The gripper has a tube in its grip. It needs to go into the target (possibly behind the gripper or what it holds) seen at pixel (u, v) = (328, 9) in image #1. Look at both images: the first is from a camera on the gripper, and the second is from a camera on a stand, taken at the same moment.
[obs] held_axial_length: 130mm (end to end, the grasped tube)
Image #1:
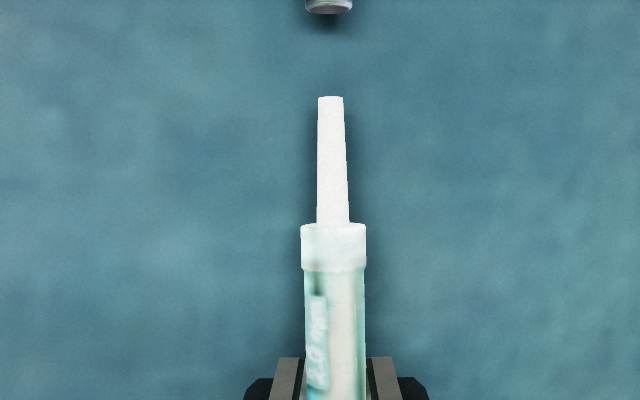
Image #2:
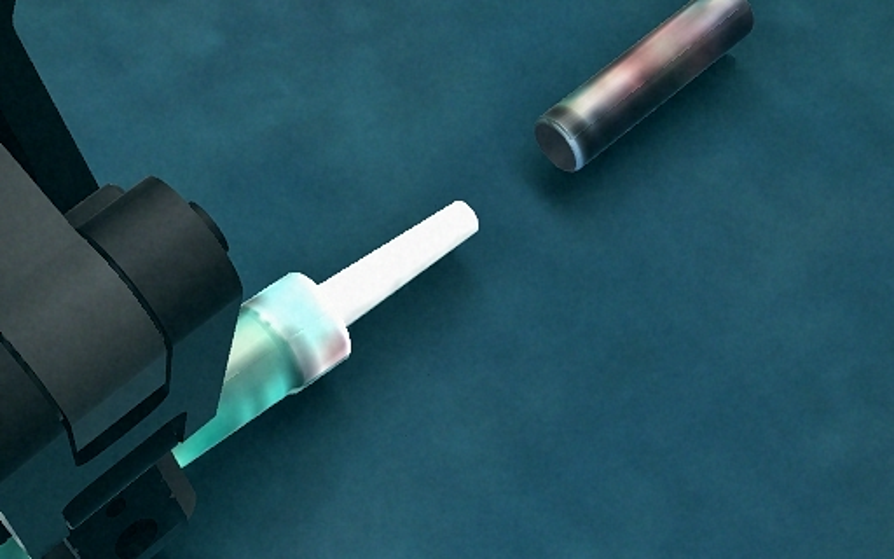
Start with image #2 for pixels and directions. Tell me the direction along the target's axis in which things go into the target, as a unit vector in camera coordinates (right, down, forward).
[0.74, -0.59, 0.33]

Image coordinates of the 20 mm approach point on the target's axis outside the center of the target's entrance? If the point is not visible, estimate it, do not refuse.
(467, 215)

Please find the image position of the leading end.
(466, 216)

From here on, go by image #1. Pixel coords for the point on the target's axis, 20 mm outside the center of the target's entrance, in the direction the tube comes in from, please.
(329, 96)

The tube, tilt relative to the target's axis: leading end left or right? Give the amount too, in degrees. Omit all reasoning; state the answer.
0 degrees

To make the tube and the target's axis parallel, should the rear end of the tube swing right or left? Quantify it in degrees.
0 degrees

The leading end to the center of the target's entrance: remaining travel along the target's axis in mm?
20.4 mm

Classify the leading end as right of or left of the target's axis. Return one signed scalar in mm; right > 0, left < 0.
0.2

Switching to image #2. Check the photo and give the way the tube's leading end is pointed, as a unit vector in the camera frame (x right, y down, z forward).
[0.74, -0.51, 0.43]

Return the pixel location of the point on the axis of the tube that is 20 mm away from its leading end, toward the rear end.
(372, 279)

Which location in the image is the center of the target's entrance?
(554, 147)

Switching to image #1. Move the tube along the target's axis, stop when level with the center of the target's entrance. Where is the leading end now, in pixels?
(329, 9)

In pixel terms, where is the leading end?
(330, 98)

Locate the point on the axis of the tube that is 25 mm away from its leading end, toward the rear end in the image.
(332, 201)

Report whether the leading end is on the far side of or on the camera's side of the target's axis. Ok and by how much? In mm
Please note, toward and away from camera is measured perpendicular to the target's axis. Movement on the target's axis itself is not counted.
0.2 mm to the camera's side

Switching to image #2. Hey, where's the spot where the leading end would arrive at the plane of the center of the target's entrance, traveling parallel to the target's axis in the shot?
(555, 146)

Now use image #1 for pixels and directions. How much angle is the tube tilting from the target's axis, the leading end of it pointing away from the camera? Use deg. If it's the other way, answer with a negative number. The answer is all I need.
7

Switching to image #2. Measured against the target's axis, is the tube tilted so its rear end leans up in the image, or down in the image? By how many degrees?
4 degrees up

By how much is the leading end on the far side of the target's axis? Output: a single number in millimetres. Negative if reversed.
-0.3
